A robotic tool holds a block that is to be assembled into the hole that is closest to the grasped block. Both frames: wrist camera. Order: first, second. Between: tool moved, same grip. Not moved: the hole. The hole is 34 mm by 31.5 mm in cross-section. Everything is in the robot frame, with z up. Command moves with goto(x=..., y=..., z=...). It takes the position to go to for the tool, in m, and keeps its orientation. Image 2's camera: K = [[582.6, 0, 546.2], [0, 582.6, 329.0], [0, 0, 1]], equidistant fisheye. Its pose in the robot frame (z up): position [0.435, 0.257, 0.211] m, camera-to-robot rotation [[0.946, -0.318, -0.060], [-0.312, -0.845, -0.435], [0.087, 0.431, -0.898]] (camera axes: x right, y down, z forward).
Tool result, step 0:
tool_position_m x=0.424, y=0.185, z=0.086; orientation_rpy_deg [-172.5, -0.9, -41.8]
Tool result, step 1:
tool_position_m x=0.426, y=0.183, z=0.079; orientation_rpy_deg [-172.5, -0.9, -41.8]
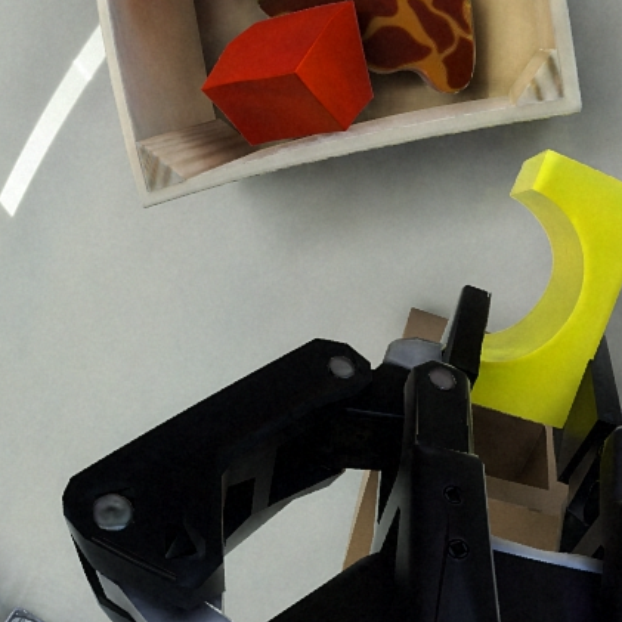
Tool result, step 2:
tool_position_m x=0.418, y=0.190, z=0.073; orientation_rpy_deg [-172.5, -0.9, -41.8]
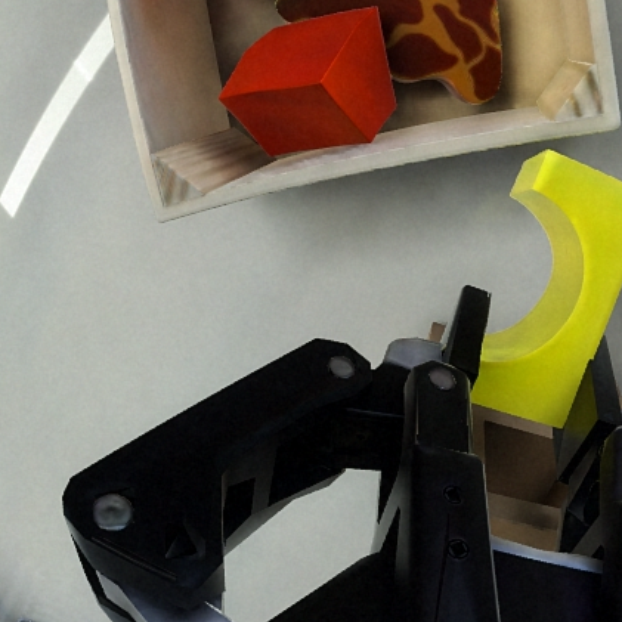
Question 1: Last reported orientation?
[-172.5, -0.9, -41.8]
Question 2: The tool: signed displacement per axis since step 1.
x=-0.008, y=0.007, z=-0.006
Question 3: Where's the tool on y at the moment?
0.190
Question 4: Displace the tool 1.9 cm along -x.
goto(x=0.399, y=0.190, z=0.073)
